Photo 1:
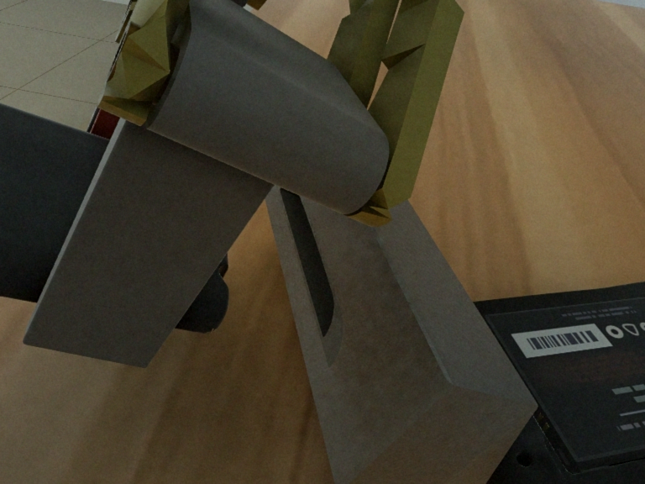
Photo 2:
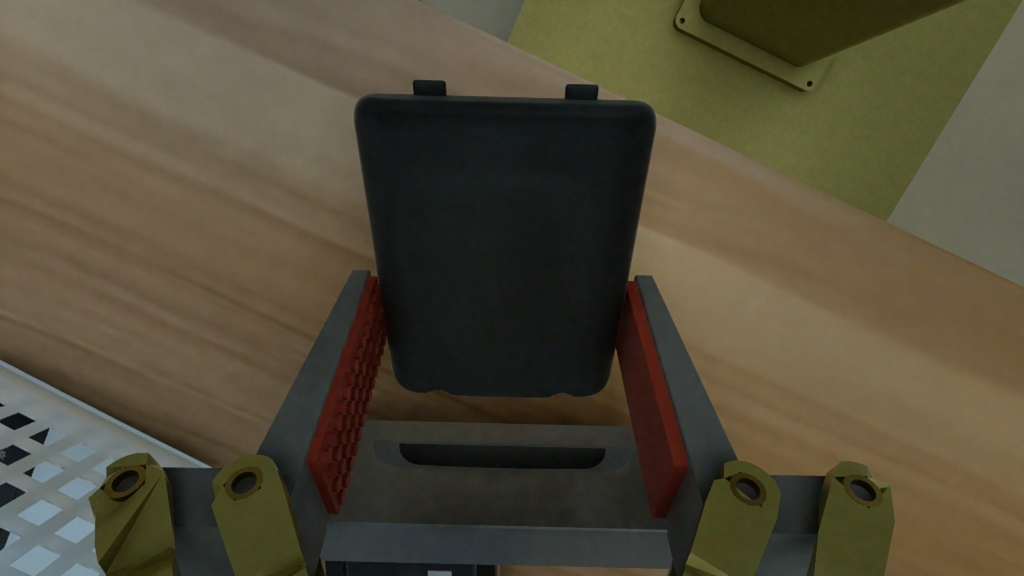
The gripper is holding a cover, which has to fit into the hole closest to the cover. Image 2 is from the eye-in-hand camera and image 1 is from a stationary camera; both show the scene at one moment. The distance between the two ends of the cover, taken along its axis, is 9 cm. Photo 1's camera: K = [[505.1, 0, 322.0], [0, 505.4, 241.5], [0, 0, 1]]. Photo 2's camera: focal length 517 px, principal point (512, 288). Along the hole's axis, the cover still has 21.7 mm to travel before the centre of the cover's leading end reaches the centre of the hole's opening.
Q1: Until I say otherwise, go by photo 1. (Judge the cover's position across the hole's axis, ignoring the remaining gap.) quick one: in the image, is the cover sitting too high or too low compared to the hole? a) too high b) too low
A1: b
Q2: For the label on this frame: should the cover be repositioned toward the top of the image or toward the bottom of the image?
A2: Top
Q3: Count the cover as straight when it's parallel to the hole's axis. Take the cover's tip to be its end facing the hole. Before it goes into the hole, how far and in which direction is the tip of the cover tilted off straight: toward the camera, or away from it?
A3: 2° toward the camera
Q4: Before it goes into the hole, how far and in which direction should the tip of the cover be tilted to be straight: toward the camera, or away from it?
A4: 2° away from the camera
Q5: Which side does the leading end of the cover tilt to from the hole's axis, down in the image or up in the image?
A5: up
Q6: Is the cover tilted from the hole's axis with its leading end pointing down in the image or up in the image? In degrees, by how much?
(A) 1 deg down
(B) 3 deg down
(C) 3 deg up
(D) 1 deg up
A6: C
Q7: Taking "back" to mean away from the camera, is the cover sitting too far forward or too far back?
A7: too far back
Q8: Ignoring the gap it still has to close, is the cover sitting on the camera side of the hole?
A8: No
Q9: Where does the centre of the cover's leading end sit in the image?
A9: (224, 239)
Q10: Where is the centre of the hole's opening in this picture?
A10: (304, 240)
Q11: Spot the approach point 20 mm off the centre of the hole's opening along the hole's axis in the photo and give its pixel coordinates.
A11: (242, 218)
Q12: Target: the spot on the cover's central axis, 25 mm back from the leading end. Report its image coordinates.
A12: (130, 213)
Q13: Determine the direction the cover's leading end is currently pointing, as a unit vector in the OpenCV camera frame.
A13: [0.85, 0.26, 0.46]
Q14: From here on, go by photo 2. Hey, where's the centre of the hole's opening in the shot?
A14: (502, 456)
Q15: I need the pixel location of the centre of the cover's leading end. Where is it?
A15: (500, 393)
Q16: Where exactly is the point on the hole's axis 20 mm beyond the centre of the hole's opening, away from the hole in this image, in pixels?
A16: (503, 417)
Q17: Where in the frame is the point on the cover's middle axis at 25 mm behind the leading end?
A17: (501, 330)
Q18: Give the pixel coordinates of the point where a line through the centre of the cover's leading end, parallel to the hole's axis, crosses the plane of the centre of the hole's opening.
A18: (500, 435)
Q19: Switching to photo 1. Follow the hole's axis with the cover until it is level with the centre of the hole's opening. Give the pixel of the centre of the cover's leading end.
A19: (291, 262)
